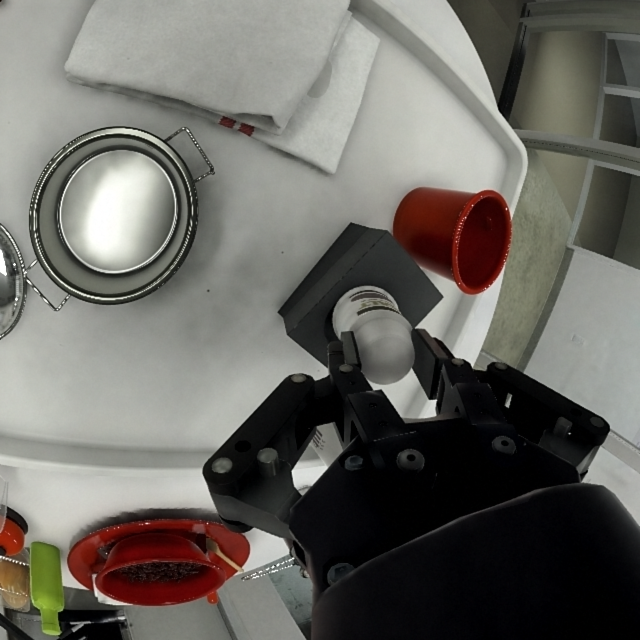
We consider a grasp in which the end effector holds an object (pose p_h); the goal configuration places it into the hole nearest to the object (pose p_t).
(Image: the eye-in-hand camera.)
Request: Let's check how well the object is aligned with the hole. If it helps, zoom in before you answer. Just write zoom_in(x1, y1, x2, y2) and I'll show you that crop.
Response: zoom_in(270, 220, 460, 410)
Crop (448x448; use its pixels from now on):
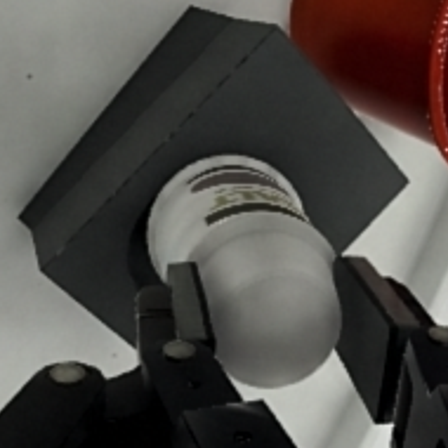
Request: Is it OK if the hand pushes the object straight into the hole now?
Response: Not yet. Swing the object's rear end 9° right, pivoting on its leading end. Shift the object 4.1 mm left and 7.8 mm down in the image. Then guide it straight in.
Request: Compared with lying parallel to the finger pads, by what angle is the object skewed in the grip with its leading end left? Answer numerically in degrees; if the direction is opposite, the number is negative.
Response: 0
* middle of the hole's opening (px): (206, 252)
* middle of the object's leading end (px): (226, 232)
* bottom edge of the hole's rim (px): (203, 325)
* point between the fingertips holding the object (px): (260, 299)
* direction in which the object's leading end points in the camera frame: [-0.02, -0.31, 0.95]
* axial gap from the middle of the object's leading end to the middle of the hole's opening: 5.7 mm
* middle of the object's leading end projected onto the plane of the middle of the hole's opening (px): (220, 226)
